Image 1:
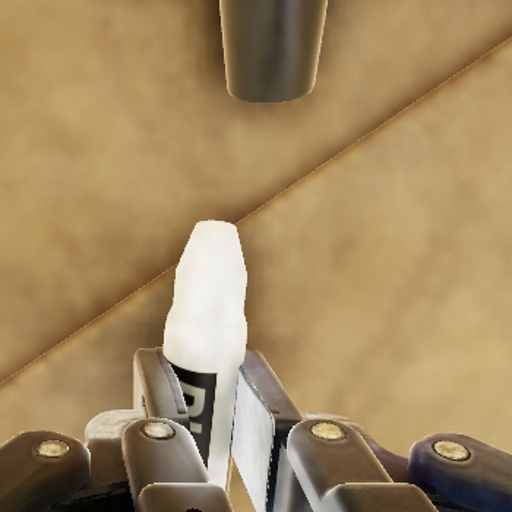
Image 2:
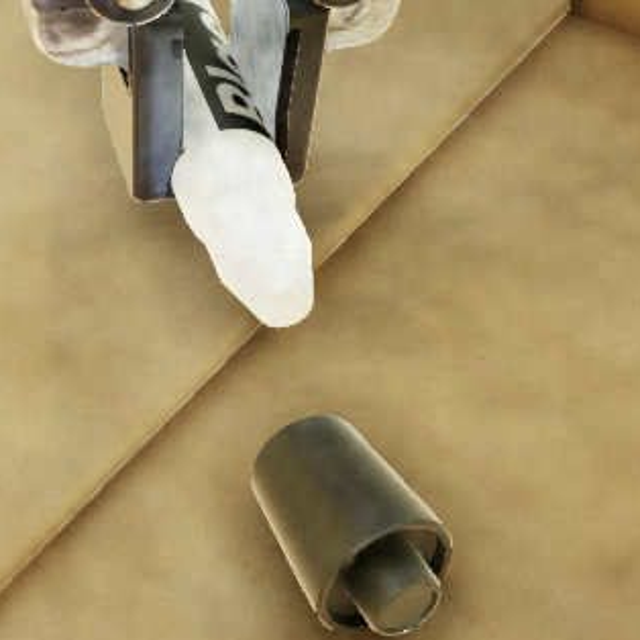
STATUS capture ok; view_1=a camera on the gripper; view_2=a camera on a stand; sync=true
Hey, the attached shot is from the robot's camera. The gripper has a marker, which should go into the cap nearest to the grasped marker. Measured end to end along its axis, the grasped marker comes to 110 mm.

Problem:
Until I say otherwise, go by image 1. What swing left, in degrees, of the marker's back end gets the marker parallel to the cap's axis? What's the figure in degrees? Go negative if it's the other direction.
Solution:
-5
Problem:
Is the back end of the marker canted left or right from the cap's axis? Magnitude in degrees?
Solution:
Left, 5 degrees
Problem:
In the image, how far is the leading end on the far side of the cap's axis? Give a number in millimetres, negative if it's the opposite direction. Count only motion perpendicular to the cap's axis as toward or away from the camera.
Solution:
-4.5
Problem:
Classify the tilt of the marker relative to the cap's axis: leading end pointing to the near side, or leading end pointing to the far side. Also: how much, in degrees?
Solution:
Far side, 10 degrees
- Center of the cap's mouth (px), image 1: [270, 87]
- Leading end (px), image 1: [215, 226]
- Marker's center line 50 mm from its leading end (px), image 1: [195, 436]
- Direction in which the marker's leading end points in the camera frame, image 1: [0.02, -0.92, -0.40]
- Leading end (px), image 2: [286, 308]
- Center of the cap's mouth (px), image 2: [303, 459]
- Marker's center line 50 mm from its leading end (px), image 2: [187, 83]
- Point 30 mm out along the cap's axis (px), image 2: [207, 324]
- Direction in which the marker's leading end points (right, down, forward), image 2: [0.41, 0.79, -0.45]
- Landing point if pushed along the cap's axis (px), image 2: [374, 422]
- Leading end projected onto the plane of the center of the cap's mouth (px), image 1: [214, 98]
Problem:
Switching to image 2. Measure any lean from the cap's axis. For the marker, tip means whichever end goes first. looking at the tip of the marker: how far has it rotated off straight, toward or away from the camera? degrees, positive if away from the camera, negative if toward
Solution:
+5°
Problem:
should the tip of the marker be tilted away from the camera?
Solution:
no
